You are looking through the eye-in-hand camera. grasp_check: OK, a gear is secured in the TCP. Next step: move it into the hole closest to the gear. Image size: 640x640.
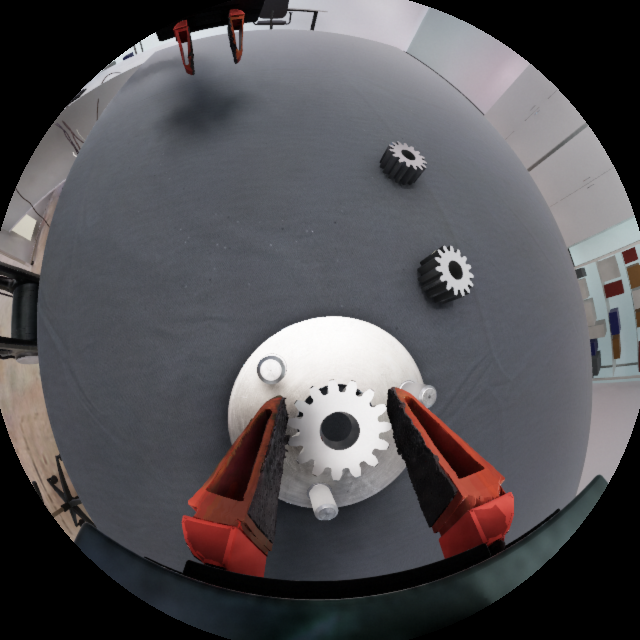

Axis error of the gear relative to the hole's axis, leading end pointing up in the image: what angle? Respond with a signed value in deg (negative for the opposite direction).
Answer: -14
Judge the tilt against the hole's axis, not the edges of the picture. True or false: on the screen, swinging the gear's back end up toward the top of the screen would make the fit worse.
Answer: True
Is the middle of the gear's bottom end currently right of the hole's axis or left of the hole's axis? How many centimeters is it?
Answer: 0.81 cm left
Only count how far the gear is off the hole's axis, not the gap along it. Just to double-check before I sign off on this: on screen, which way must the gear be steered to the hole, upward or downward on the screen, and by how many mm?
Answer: Downward, 7.1 mm
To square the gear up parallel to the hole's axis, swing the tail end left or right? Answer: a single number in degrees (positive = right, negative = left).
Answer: 11
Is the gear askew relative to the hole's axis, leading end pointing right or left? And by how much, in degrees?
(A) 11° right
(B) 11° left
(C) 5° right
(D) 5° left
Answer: A
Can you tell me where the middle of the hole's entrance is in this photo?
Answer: (337, 423)
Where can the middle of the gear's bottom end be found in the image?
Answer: (336, 426)
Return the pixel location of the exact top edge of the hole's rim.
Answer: (337, 384)
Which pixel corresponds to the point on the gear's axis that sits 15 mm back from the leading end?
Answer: (338, 429)
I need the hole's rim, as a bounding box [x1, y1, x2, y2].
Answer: [297, 384, 373, 458]
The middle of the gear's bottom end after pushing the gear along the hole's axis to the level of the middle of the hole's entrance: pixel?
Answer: (324, 413)
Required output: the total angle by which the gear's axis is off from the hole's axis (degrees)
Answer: 17
